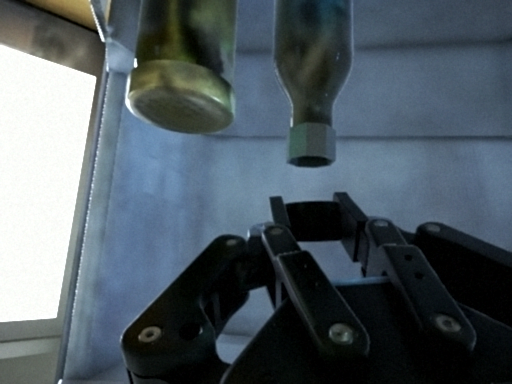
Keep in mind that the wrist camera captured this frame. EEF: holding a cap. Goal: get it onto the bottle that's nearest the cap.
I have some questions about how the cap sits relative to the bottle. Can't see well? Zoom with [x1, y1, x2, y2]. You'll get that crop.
[220, 120, 380, 280]
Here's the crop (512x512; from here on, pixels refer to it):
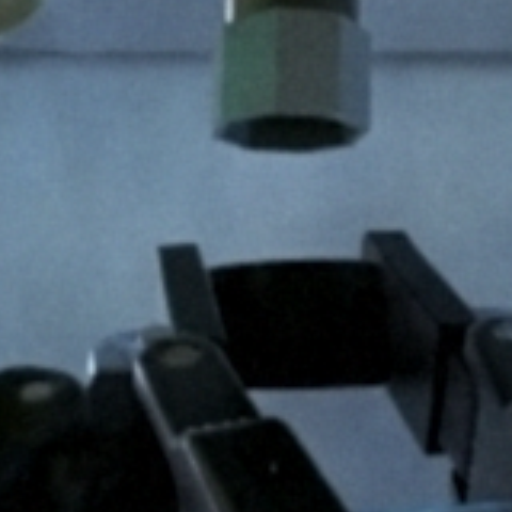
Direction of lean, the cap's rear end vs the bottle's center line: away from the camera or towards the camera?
Away
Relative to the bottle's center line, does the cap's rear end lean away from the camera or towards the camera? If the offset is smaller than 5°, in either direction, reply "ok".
ok
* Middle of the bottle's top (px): (288, 134)
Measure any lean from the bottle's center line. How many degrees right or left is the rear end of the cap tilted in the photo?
4° right.
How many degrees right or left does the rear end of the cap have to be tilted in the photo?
4° left.
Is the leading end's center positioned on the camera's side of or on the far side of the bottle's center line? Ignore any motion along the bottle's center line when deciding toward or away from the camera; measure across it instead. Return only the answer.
Far side
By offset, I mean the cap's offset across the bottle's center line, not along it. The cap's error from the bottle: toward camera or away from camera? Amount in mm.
Away from camera, 8 mm.
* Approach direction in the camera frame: [0.04, -0.98, 0.17]
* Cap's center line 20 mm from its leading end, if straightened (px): (287, 388)
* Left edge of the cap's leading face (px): (196, 271)
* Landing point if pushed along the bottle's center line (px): (290, 147)
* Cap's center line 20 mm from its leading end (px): (295, 388)
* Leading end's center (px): (289, 267)
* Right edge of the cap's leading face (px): (385, 262)
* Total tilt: 5°
